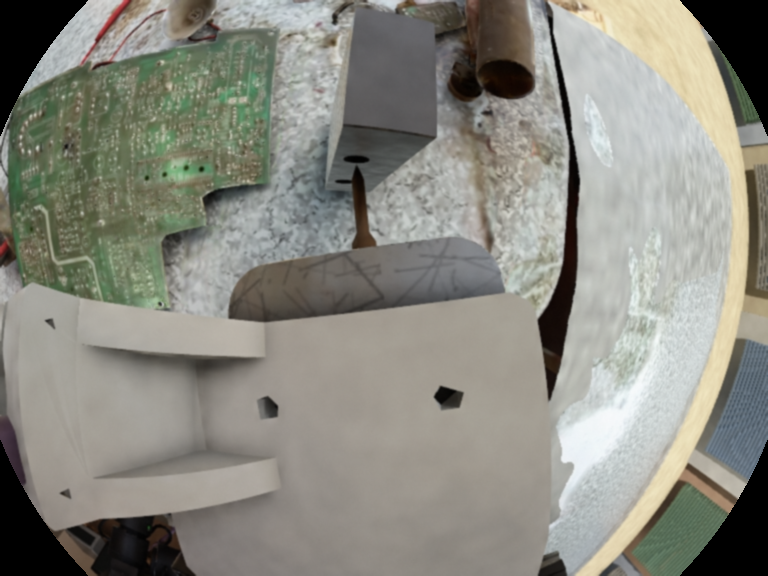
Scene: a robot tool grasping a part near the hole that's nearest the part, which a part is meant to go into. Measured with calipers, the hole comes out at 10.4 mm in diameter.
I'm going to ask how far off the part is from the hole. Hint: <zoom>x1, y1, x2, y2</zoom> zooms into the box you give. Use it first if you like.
<zoom>310, 140, 410, 240</zoom>
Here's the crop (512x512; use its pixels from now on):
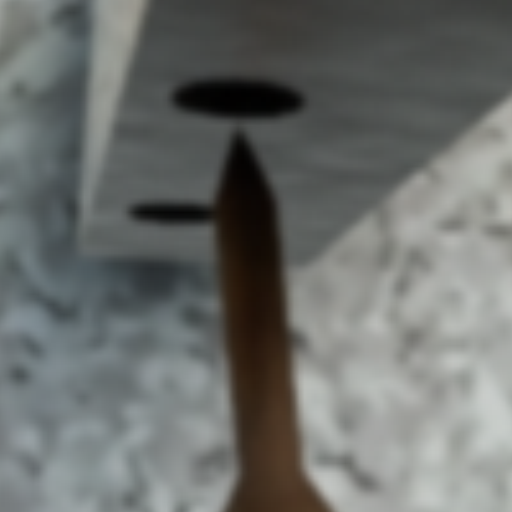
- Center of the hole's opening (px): [238, 99]
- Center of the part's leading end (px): [237, 119]
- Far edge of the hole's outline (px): [236, 118]
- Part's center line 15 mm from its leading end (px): [254, 305]
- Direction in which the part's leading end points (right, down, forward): [-0.10, -0.98, -0.14]
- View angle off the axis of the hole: 73°
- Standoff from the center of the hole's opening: 0.2 cm
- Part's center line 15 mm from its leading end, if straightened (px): [227, 306]
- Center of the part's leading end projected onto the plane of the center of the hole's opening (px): [238, 99]
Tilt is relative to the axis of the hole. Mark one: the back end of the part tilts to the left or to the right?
right
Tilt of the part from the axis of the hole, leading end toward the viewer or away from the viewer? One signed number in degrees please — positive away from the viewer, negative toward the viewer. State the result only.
+1
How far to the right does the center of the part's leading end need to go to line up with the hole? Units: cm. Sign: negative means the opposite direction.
0.0
